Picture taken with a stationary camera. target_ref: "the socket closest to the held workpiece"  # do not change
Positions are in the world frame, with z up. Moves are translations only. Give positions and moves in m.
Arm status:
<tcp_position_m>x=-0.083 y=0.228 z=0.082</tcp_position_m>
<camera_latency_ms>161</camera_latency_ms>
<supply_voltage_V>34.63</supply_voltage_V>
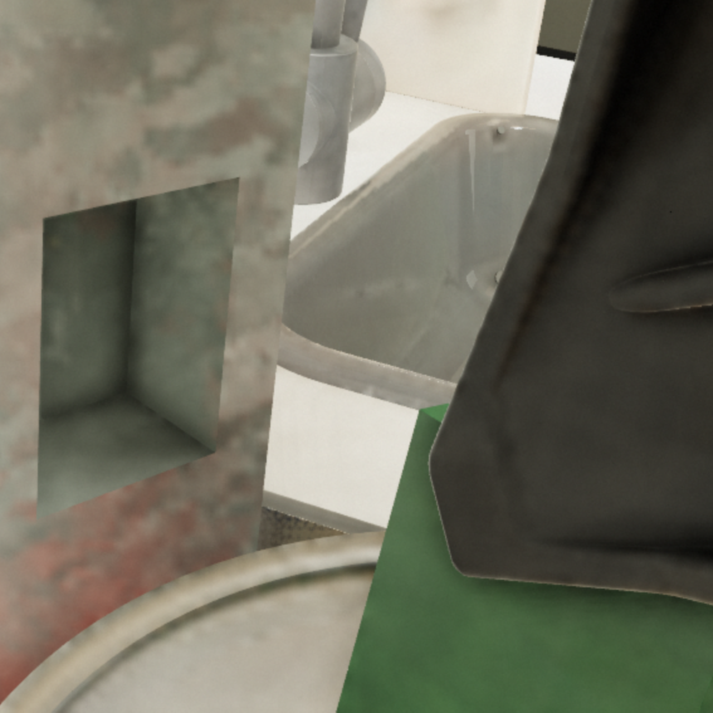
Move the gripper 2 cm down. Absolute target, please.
x=-0.083 y=0.228 z=0.062
